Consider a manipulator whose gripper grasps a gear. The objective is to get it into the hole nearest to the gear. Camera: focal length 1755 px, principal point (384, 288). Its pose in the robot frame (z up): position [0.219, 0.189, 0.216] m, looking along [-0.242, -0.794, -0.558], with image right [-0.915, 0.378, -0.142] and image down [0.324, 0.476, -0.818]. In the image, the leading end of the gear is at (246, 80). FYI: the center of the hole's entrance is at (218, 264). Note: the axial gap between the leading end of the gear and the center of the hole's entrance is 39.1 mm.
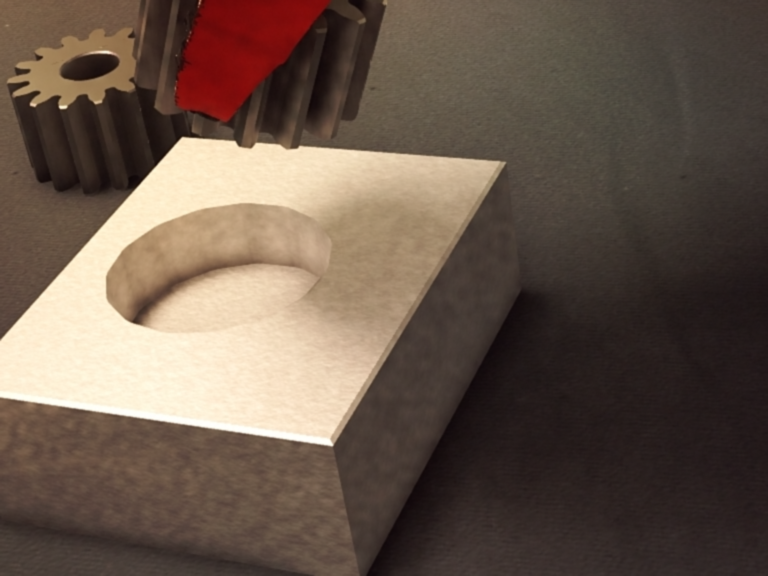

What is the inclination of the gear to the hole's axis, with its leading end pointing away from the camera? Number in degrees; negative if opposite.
10

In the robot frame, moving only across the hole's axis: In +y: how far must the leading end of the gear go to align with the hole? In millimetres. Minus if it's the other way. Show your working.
Move right ≈ -12.9 mm, along [-0.98, 0.21, 0.00]
Move away from the camera ≈ 2.5 mm, along [-0.21, -0.98, 0.00]
y: -12.9 × 0.21 + 2.5 × -0.98 = -5.2 mm
So: -5.2

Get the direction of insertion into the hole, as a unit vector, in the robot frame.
[0.00, 0.00, -1.00]

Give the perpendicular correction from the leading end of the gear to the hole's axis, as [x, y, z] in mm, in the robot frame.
[12.0, -5.2, 0.0]

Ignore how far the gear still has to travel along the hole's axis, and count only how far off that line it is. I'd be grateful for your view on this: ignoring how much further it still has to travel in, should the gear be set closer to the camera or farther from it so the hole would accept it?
farther

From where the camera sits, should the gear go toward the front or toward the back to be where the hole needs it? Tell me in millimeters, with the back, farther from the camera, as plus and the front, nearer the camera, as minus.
+2.5 mm

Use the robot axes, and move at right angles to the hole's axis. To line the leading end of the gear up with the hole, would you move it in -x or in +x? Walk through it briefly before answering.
Move right ≈ -12.9 mm, along [-0.98, 0.21, 0.00]
Move away from the camera ≈ 2.5 mm, along [-0.21, -0.98, 0.00]
x: -12.9 × -0.98 + 2.5 × -0.21 = 12.1 mm
So: +x

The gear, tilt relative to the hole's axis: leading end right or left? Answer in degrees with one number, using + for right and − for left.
-19
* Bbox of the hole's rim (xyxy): [105, 202, 331, 332]
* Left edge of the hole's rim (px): (104, 290)
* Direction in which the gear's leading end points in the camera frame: [-0.22, 0.74, 0.63]
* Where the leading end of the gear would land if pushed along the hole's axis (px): (284, 257)
